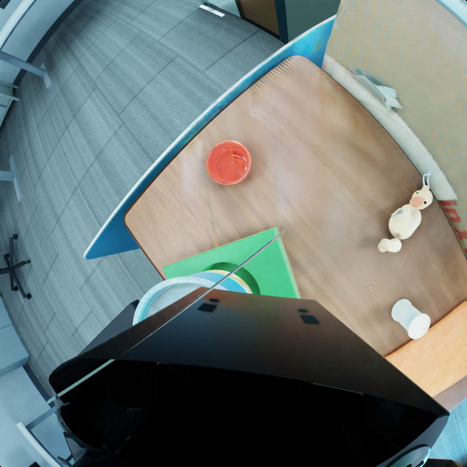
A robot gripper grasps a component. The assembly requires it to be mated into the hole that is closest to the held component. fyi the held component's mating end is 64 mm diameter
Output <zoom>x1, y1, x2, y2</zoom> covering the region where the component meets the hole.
<zoom>150, 210, 300, 360</zoom>
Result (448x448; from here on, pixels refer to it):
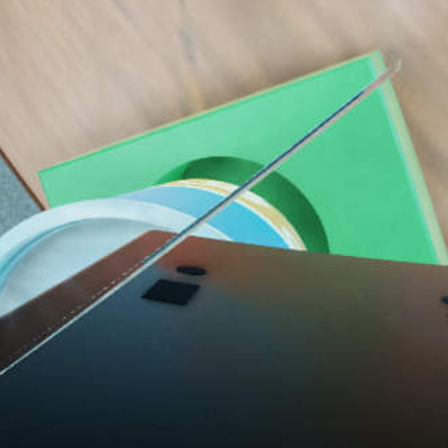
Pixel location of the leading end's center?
(199, 293)
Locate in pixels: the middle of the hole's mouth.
(226, 257)
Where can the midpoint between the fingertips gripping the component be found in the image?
(297, 397)
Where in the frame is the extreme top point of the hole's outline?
(226, 156)
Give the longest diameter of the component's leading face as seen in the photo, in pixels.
230
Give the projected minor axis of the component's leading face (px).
217
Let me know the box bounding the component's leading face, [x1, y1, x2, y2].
[89, 178, 316, 399]
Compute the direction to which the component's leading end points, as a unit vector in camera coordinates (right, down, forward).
[0.10, 0.10, 0.99]
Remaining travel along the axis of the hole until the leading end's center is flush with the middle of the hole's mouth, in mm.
27.9 mm
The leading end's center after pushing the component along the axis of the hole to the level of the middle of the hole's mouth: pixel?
(227, 260)
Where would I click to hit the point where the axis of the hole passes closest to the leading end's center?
(199, 290)
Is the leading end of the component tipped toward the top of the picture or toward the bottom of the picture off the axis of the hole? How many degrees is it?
10° down
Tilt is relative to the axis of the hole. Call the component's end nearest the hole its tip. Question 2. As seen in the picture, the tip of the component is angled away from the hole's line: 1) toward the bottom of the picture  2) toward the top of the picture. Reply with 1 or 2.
1
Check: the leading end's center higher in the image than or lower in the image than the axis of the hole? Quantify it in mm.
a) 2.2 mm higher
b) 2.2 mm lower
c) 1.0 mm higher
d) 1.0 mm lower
d
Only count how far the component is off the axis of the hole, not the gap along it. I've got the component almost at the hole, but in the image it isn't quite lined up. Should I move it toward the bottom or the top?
top
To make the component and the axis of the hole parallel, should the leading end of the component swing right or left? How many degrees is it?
8° right
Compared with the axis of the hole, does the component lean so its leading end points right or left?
Left
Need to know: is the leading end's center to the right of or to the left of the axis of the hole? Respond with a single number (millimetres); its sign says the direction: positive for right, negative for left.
0.0
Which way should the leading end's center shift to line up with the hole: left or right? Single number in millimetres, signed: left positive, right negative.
0.0
